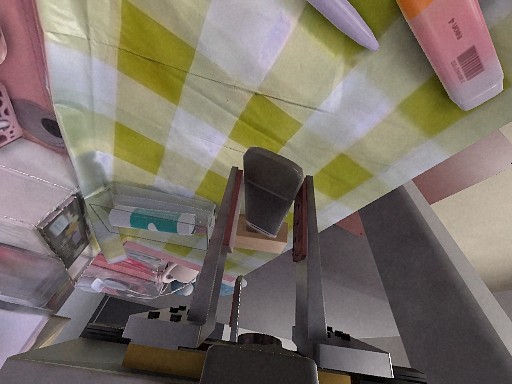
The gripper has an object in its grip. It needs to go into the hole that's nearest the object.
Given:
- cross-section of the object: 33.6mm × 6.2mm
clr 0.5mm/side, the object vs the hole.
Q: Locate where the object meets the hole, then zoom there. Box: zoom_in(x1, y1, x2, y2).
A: zoom_in(190, 140, 310, 260)
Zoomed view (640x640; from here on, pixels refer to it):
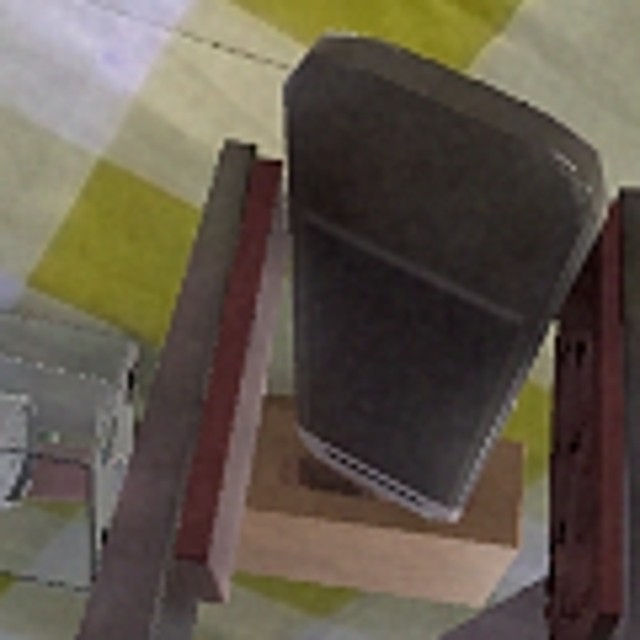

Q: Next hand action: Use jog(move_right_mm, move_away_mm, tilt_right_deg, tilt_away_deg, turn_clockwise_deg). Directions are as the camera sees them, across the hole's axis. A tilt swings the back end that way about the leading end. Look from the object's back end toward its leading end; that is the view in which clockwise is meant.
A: jog(0.1, 5.0, -1, 1, -21)

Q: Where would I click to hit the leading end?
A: (378, 478)

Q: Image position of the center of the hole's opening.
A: (378, 482)

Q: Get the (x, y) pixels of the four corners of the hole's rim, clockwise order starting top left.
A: (298, 454), (462, 477), (459, 510), (293, 486)

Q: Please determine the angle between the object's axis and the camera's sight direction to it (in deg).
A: 17°

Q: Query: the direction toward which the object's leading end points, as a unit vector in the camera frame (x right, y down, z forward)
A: [-0.03, 0.47, 0.88]

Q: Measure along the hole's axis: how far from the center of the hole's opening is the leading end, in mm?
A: Hard to tell at this size: probably 6 to 28 mm. A closer look would settle it.

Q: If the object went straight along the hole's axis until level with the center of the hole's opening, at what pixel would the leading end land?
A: (373, 505)
